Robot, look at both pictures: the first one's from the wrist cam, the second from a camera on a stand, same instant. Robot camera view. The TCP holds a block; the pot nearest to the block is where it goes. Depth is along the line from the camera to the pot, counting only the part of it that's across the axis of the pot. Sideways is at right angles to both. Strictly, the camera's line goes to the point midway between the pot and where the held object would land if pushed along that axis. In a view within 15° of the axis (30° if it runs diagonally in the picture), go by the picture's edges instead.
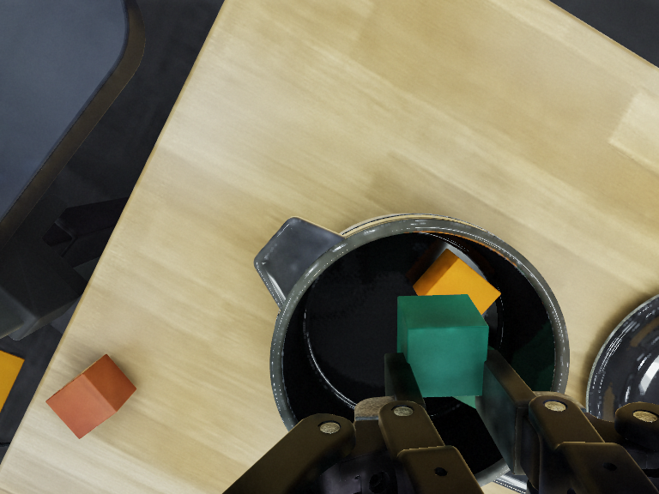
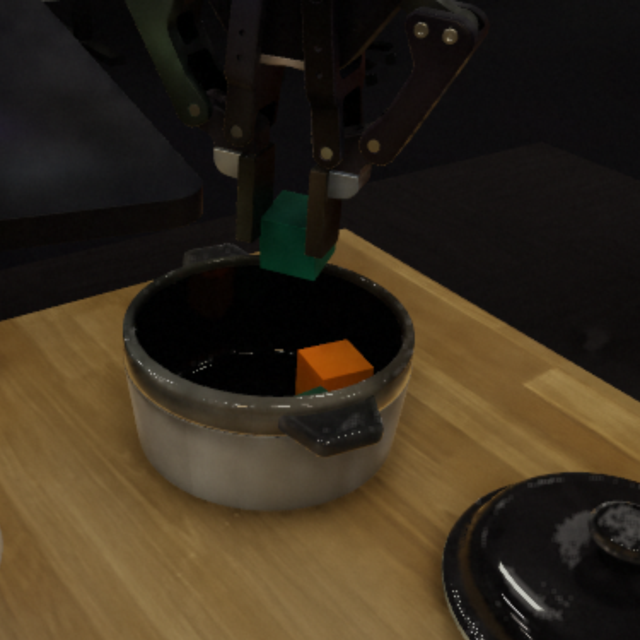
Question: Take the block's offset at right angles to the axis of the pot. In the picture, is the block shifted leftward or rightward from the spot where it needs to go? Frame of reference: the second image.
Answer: It's shifted rightward.

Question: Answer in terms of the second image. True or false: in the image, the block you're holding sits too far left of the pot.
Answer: False

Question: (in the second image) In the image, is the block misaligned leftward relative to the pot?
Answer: No

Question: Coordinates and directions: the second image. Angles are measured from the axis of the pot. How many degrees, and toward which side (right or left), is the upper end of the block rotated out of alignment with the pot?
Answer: 2.7° to the left

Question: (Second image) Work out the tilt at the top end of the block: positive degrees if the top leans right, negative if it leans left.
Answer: -2.7°

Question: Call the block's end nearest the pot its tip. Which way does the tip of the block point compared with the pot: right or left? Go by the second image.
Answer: Right

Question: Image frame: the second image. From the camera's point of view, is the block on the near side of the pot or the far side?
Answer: The far side.

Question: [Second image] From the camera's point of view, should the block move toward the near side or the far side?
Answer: Toward the near side.

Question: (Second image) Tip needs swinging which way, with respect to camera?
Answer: Toward the camera.

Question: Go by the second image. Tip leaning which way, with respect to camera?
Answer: Away from the camera.
